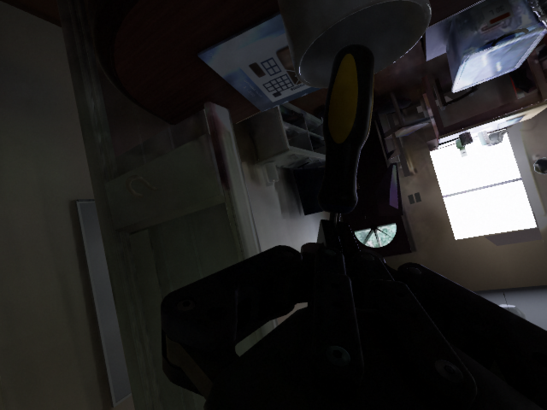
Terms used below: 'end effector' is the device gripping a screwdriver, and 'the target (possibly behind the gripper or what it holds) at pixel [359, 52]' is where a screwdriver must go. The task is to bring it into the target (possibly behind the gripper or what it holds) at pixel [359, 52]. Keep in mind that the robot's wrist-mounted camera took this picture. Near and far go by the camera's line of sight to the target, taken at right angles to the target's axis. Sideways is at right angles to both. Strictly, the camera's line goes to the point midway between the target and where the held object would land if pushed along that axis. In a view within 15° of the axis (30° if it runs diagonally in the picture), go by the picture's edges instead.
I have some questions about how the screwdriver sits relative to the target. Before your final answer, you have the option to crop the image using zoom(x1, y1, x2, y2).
zoom(220, 0, 490, 270)
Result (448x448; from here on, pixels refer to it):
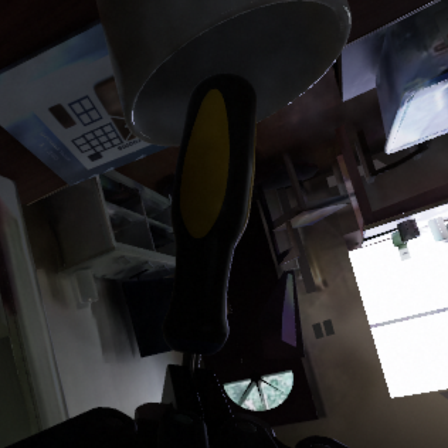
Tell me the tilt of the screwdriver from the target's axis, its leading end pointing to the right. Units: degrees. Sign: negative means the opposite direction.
20
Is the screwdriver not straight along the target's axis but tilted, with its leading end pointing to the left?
No
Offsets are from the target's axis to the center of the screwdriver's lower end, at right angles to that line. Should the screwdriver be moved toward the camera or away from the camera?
away from the camera
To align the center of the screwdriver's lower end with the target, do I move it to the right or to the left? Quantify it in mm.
Right, 2.2 mm
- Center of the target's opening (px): [231, 86]
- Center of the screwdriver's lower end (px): [224, 83]
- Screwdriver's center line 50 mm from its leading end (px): [207, 219]
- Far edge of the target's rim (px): [242, 126]
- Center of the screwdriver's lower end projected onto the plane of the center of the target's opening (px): [222, 78]
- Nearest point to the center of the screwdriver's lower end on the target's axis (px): [233, 92]
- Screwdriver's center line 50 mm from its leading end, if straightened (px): [261, 214]
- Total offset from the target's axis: 9.2 mm
